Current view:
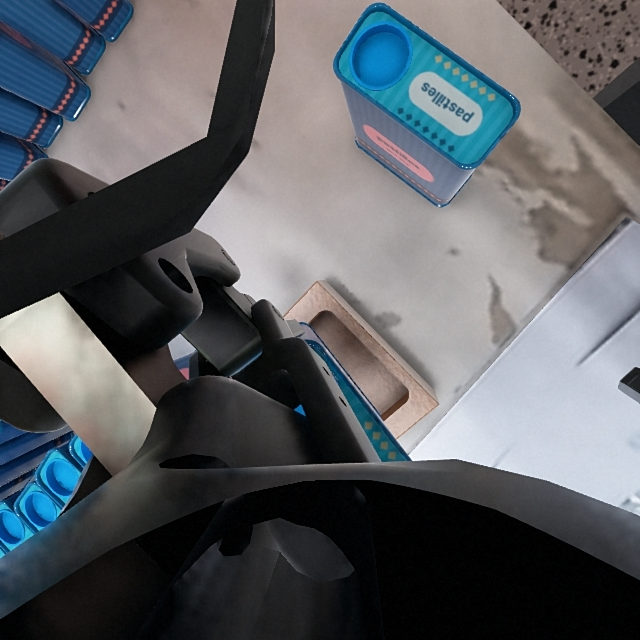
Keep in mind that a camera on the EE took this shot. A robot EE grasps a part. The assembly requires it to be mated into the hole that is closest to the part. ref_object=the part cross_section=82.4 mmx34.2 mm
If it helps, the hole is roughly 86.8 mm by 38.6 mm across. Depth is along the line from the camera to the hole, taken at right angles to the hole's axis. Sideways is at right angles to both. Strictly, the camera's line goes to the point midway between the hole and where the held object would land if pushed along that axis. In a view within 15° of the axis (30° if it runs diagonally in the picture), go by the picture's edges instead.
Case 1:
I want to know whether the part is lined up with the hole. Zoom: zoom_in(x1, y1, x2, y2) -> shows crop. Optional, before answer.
zoom_in(200, 210, 500, 510)
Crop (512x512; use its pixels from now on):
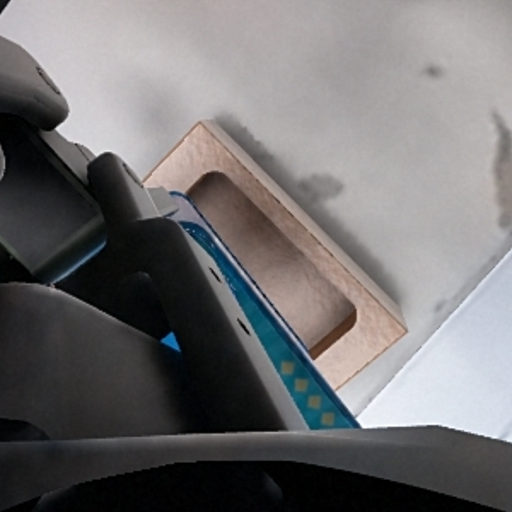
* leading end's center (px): (210, 300)
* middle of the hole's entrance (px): (255, 270)
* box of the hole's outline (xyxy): [151, 162, 365, 375]
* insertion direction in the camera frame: [0.21, -0.13, 0.97]
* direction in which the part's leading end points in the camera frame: [-0.07, -0.06, 1.00]
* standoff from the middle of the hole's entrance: 34.0 mm
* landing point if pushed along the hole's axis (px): (226, 274)
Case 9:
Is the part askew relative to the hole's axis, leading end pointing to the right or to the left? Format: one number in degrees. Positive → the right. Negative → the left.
-12
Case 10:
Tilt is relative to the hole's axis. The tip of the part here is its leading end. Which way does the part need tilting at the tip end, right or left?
Right
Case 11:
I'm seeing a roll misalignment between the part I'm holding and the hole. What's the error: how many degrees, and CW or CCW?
7° CW
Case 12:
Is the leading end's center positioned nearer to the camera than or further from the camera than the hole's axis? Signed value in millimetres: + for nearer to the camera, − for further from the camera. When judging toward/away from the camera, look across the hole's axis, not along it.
-7.9
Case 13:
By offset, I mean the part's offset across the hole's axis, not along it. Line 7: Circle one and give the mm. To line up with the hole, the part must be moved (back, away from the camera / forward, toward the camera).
Forward, toward the camera, 7.9 mm
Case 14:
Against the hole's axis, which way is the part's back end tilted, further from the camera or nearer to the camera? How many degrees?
11 degrees nearer
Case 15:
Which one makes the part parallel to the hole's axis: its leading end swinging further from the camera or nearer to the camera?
nearer
